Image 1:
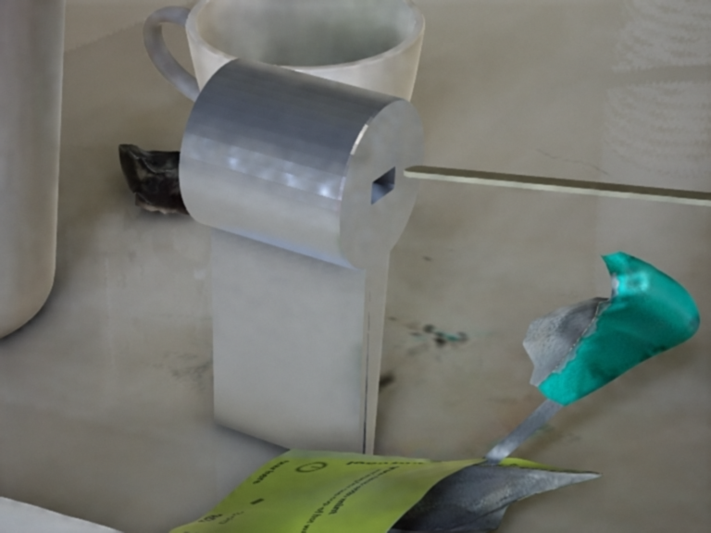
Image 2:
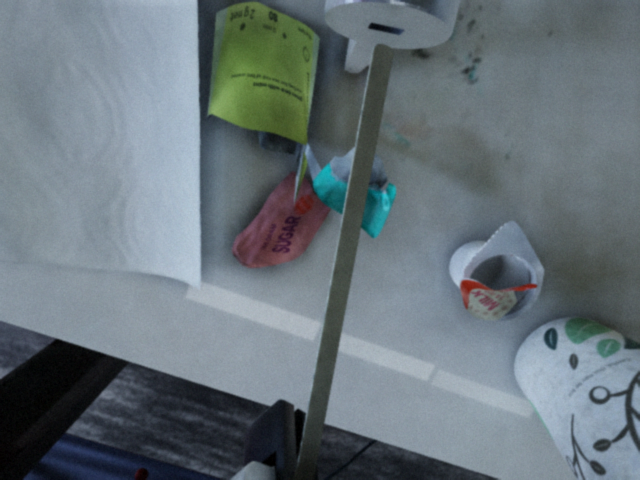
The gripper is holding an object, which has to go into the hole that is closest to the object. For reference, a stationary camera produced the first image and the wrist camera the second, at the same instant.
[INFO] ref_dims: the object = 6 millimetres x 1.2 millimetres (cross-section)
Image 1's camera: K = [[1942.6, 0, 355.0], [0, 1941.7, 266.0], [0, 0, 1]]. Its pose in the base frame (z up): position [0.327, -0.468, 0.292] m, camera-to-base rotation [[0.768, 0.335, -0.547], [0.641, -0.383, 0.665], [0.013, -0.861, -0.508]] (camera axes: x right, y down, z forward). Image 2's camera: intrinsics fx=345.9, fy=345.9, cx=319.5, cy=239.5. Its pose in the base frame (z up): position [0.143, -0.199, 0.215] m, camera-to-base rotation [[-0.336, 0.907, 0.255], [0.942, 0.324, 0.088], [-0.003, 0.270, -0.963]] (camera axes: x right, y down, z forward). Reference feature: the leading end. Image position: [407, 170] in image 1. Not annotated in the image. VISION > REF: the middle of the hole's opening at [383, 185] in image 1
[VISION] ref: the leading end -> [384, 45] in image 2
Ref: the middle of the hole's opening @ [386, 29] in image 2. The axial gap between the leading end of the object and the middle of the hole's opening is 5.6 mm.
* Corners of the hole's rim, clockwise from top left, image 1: [372, 182], [395, 165], [394, 188], [370, 205]
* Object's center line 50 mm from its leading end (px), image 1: [635, 192]
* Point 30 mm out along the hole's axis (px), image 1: [515, 222]
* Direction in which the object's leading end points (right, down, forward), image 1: [-0.85, -0.11, 0.51]
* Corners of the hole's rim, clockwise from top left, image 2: [371, 22], [405, 29], [400, 35], [367, 28]
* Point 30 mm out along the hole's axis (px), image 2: [365, 136]
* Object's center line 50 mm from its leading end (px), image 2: [351, 223]
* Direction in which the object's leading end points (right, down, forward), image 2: [0.17, -0.98, -0.09]
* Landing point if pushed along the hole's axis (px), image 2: [388, 22]
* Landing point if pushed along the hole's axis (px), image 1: [383, 164]
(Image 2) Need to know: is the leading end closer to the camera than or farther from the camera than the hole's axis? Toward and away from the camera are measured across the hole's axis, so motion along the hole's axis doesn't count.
Closer
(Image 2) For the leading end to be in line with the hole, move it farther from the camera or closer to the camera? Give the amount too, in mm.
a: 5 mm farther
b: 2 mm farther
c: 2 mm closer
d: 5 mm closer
a
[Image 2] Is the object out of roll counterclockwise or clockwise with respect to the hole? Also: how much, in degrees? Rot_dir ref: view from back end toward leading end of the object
Clockwise, 7.8°
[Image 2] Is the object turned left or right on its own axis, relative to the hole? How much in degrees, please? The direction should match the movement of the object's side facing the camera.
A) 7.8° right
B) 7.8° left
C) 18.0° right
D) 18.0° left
A
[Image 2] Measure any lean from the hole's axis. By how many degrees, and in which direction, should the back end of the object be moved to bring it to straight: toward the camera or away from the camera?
10.4°, away from the camera
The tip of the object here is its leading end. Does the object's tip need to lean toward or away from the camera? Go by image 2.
It needs to lean toward the camera.
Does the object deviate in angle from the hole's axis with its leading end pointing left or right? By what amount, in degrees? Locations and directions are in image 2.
Left, 0.6°
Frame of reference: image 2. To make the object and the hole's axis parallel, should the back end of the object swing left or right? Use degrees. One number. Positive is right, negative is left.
-0.6
